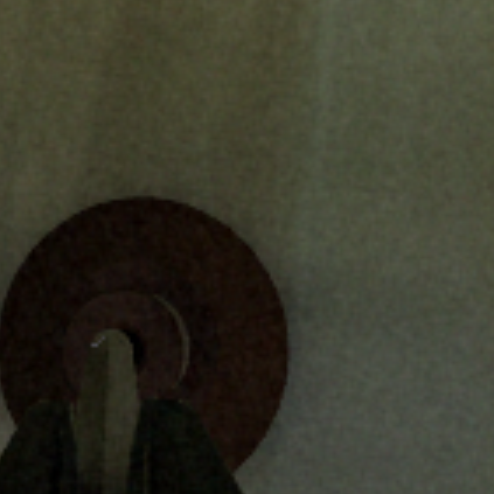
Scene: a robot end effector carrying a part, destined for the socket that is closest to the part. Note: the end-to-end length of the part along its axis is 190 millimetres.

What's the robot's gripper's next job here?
Tilt the part's back end 5° left and 5° up in the image, pivoting on its leading end. Move the part 1 mm left and 2 mm down in the image. Then guide it straight in.

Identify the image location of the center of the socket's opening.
x=120, y=351

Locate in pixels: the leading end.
x=111, y=347

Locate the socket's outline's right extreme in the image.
x=145, y=351

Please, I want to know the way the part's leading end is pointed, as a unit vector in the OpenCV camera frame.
[-0.01, 0.20, 0.98]

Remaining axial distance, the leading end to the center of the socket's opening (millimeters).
Unclear when looking along the axis: about 30 to 56 mm. A look from the side would settle it.

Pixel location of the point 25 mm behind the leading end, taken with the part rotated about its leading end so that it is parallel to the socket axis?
x=95, y=351
